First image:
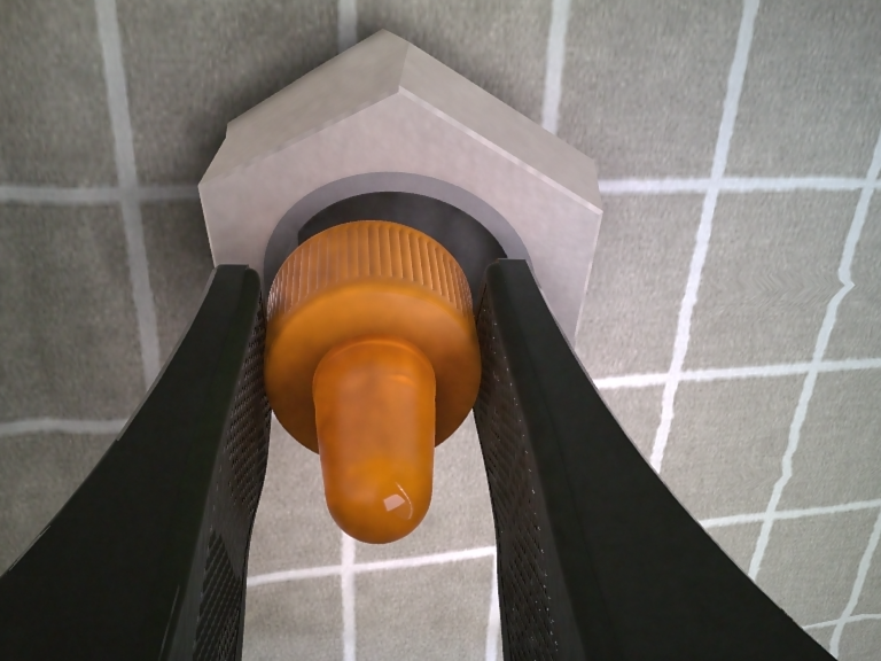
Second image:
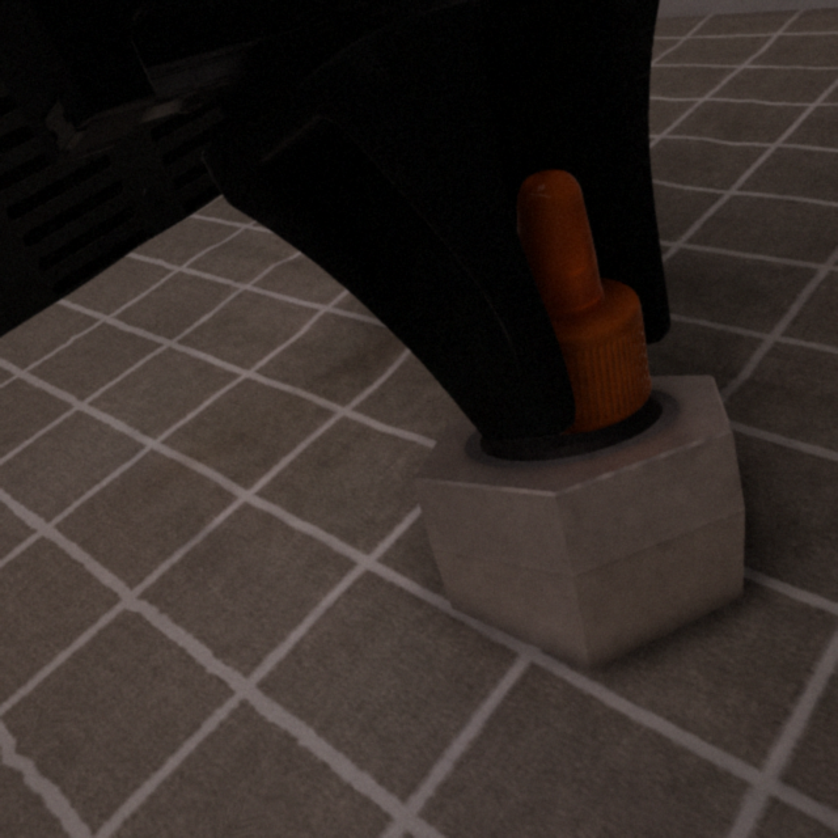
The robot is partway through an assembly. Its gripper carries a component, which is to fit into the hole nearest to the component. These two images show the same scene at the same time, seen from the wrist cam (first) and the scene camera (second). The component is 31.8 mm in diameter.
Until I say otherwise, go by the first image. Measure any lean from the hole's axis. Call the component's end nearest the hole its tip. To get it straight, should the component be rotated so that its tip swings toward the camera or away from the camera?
Toward the camera
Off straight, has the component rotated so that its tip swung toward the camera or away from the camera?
Away from the camera
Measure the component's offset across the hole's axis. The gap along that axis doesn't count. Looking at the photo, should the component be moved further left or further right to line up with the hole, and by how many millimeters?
Further right, 3.7 mm
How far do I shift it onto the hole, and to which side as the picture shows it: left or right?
3.7 mm to the right
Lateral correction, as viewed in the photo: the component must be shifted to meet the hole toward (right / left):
Right
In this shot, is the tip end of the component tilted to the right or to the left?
It's tilted to the left.
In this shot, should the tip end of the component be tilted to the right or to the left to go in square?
It should be tilted to the right.
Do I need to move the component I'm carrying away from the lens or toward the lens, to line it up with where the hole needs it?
I need to move it toward the lens.
